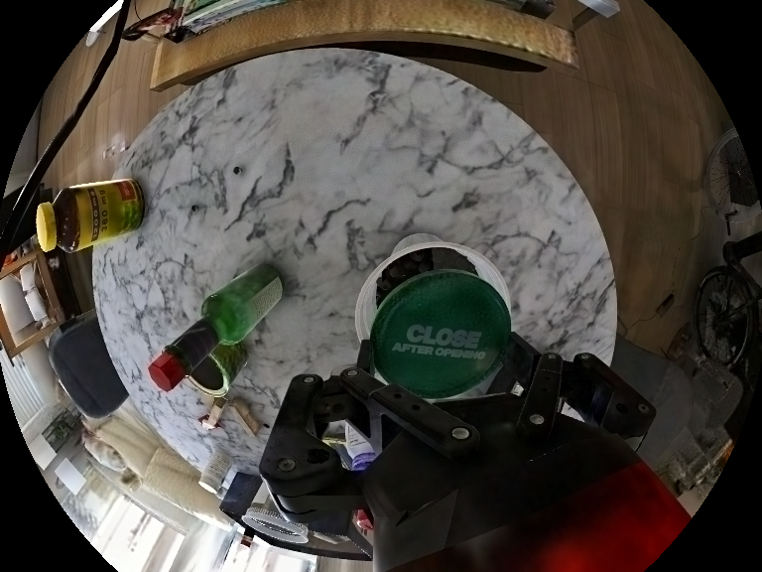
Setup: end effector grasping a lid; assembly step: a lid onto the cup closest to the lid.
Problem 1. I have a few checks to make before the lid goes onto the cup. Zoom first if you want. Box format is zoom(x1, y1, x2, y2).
zoom(300, 150, 630, 480)
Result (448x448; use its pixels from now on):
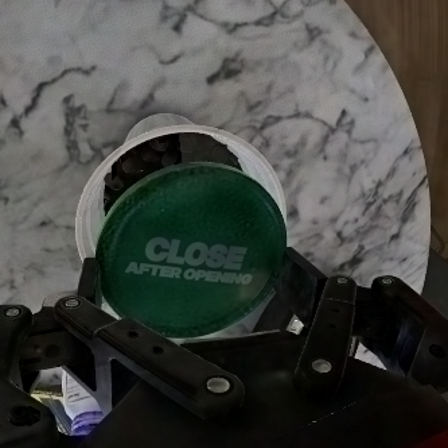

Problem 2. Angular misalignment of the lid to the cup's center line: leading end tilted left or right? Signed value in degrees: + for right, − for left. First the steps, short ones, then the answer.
Leading end at (192, 256)
10 mm back along its center line: (197, 268)
If it were straight, that would be at (195, 268)
The difference has a component of 1.5 px right
At about 2.37 px/mm, that's 1.5 / 2.37 = 0.6 mm
Its back end leans asin(0.6 / 10) = 3° that way, so its leading end points left
So: -3

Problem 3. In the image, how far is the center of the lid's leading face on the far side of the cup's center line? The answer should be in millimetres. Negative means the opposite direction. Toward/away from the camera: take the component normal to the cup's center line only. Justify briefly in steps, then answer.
Leading end at (192, 256), cup at (184, 235)
Gap along the axis ≈ 3.4 mm
Pushed straight on, it lands at (191, 252)
Its miss has a component of 17.8 px away from the camera
Scale that way ≈ 1.91 px/mm
Offset = 17.8 / 1.91 = 9.3 mm
So: +9.3
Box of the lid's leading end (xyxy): [95, 161, 281, 329]
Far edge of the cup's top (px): (203, 315)
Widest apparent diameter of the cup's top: 215 px
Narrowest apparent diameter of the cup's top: 189 px
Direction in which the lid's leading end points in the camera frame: [0.01, -0.32, 0.95]
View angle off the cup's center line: 30°
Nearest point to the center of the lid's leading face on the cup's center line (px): (185, 239)
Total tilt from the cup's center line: 4°
